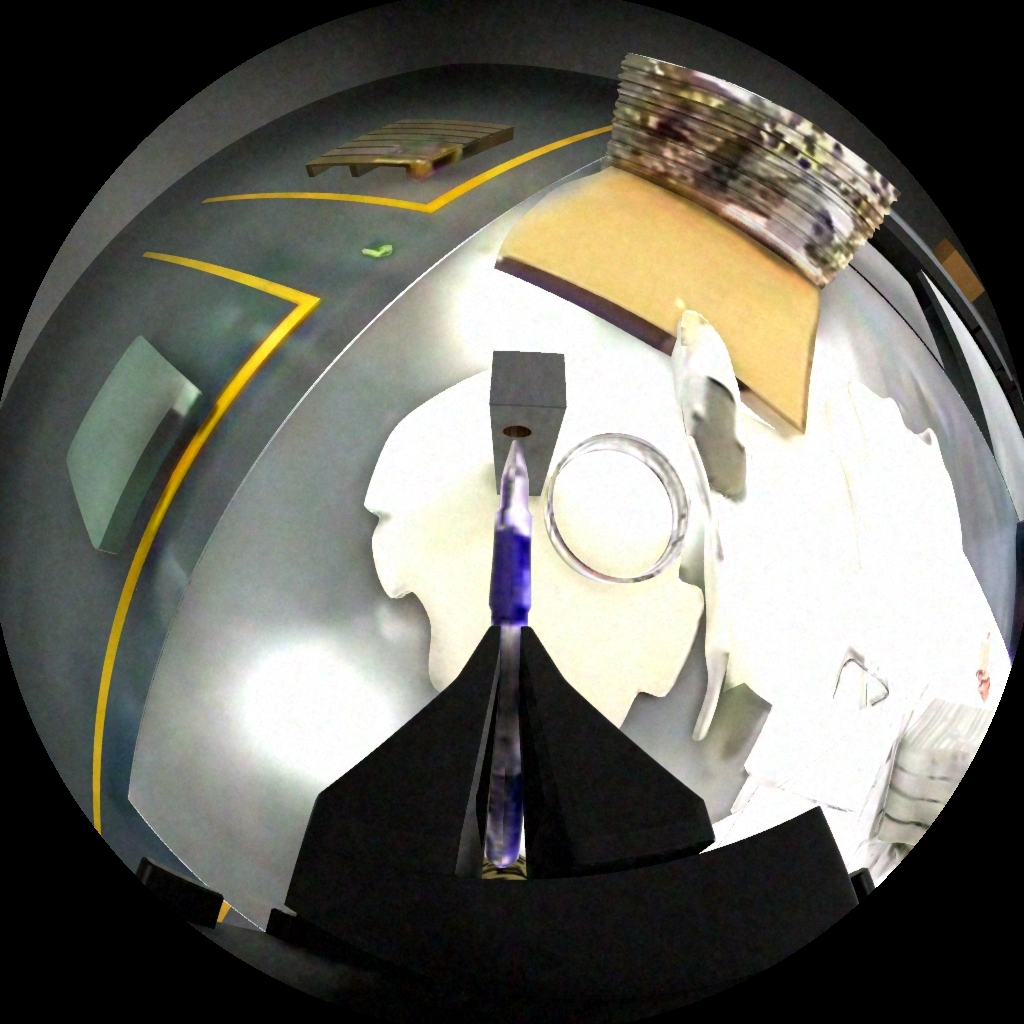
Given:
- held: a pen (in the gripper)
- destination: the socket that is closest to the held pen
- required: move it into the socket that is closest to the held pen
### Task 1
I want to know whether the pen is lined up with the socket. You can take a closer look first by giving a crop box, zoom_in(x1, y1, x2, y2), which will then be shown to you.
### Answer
zoom_in(440, 380, 590, 530)
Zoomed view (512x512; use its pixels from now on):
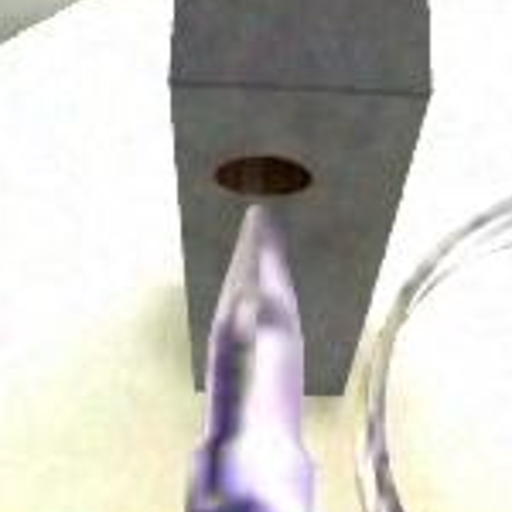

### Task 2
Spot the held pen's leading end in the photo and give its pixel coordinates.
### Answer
(261, 210)

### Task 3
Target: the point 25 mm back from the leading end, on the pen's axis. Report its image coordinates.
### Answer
(253, 451)

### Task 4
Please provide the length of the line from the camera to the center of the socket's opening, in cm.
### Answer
13.0 cm

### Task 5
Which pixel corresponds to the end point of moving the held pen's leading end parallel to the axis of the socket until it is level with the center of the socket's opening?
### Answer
(263, 163)

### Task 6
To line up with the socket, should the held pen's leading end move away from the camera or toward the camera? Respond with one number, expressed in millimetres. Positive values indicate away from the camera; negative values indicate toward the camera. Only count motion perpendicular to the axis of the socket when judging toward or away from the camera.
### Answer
3.2

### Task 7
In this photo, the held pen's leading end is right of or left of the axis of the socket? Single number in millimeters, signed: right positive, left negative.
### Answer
-0.1
